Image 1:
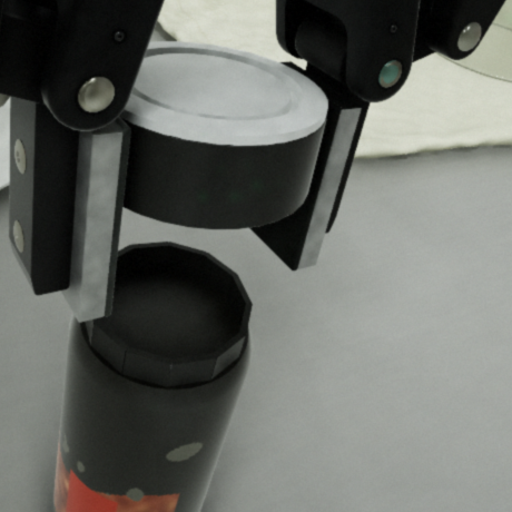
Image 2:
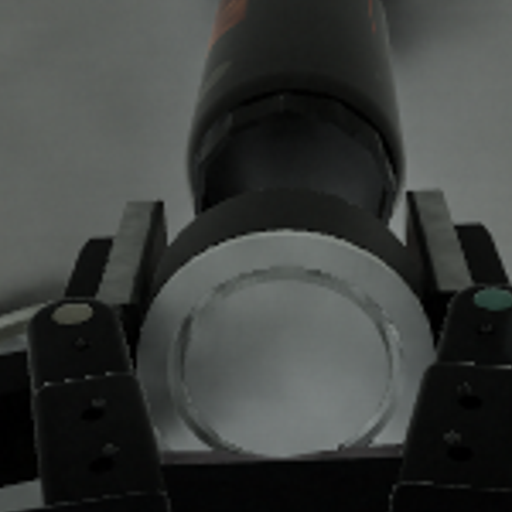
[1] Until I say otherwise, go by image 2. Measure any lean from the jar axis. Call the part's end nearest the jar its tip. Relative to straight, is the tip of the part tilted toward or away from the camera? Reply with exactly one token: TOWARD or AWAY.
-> AWAY
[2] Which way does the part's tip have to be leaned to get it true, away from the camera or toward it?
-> Toward
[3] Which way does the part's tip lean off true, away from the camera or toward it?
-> Away
